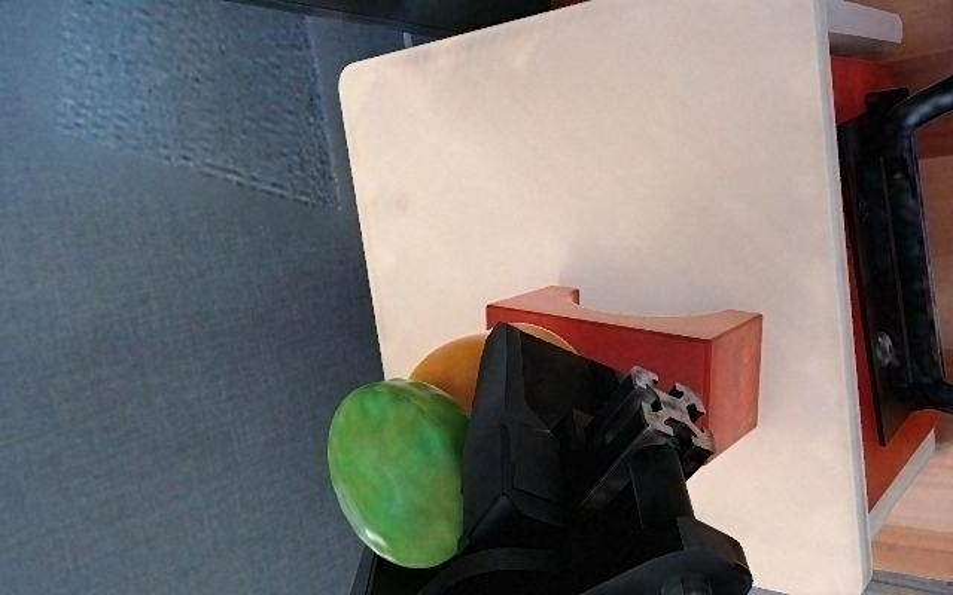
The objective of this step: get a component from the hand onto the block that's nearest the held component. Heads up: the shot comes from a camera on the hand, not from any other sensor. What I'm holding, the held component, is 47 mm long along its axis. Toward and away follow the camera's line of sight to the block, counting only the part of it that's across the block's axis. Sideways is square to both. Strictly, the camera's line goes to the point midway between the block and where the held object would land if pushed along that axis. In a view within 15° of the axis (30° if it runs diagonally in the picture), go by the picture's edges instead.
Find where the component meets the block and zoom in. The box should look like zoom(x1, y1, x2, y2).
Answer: zoom(240, 5, 830, 595)
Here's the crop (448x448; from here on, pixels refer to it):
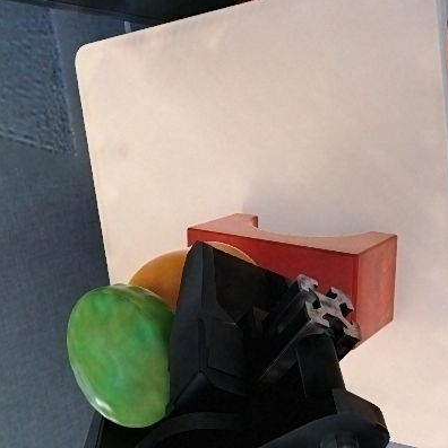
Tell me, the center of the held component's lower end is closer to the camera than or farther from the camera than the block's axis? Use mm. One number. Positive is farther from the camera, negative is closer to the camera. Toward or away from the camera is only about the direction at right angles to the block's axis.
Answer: -2.9
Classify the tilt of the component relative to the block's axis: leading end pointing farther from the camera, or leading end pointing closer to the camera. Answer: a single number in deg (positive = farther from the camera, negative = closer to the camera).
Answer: 4
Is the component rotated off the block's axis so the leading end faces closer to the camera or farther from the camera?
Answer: farther
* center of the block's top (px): x=262, y=284
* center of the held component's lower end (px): x=219, y=306
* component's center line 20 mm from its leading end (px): x=176, y=328
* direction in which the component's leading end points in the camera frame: [0.58, -0.17, 0.79]
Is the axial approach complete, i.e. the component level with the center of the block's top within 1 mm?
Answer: no
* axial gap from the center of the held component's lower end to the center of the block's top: 26.6 mm
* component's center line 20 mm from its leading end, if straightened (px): x=172, y=329
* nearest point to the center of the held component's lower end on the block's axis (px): x=211, y=309
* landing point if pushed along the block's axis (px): x=270, y=282
